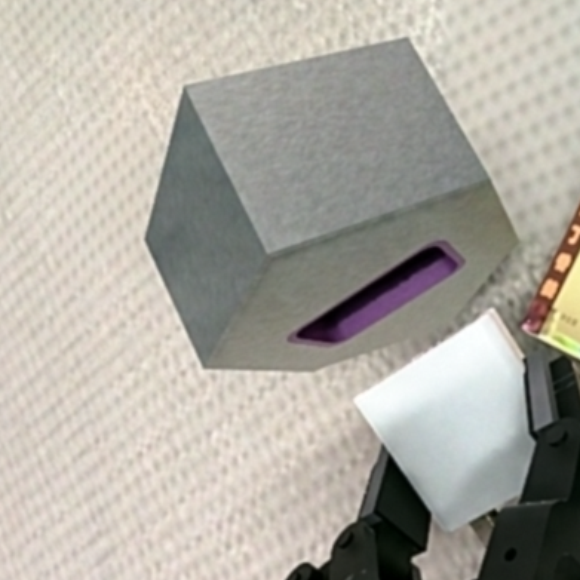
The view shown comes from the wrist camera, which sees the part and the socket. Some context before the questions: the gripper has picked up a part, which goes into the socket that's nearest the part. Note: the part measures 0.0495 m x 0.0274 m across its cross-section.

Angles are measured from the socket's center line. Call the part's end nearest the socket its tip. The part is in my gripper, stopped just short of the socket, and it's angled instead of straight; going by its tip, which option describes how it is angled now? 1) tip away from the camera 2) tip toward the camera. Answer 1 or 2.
2
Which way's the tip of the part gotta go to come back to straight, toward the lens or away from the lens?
Away
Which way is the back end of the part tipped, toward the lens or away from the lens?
Away from the lens
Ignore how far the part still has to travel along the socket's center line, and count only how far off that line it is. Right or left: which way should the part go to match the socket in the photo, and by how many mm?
Left, 4.9 mm
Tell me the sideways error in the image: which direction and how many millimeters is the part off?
Right, 4.9 mm
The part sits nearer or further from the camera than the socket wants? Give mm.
Further, 3.0 mm.
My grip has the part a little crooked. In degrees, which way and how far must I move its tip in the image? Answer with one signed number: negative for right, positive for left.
-6°
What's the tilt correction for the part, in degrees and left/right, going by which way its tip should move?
6° right
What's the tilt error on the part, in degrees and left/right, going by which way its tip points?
6° left
